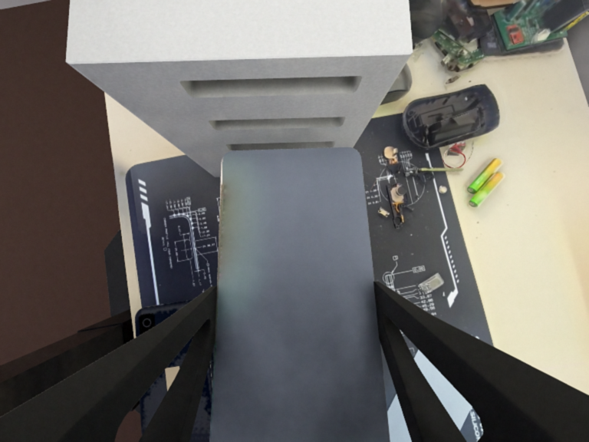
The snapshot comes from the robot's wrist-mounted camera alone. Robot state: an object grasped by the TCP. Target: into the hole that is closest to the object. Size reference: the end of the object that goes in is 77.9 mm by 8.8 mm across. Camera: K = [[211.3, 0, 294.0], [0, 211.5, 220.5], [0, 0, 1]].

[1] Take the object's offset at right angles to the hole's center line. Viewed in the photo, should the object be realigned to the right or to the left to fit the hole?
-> Left

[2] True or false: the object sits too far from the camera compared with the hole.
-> False

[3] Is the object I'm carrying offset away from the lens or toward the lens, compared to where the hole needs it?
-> It's offset toward the lens.

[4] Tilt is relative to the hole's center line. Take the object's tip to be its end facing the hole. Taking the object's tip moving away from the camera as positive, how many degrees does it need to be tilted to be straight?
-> -7°

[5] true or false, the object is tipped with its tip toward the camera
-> false

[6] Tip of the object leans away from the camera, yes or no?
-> Yes
